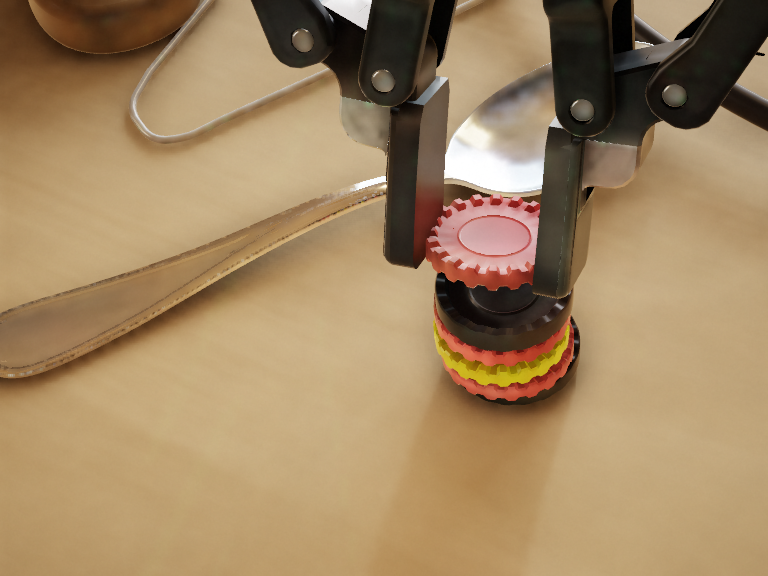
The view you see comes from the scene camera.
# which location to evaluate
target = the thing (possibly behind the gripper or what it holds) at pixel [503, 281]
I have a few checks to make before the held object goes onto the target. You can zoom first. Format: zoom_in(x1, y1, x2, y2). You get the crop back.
zoom_in(340, 100, 660, 420)
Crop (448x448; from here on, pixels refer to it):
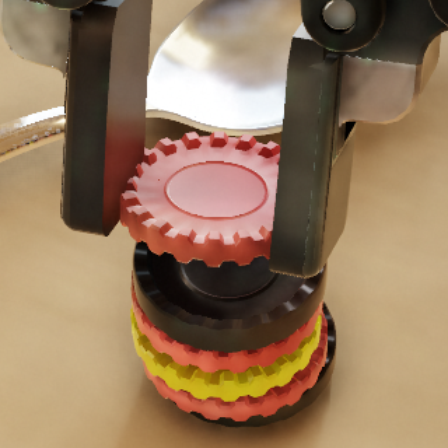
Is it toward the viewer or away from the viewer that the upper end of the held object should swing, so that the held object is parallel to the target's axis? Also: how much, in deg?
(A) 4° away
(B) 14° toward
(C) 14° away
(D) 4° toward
B
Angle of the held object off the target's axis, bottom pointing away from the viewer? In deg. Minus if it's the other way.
-14
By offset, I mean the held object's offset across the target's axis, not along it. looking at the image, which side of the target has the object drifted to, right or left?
left
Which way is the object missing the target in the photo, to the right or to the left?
It's missing it to the left.
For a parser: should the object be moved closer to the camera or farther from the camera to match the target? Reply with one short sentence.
It should be moved closer to the camera.
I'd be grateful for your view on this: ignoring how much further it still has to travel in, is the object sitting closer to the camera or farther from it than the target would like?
farther
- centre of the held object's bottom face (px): (215, 210)
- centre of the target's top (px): (229, 254)
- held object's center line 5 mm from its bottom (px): (216, 184)
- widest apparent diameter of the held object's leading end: 198 px
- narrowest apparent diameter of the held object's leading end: 111 px
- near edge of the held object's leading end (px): (219, 268)
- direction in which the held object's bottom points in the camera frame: [0.01, 0.81, 0.58]
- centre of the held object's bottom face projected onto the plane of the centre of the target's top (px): (217, 245)
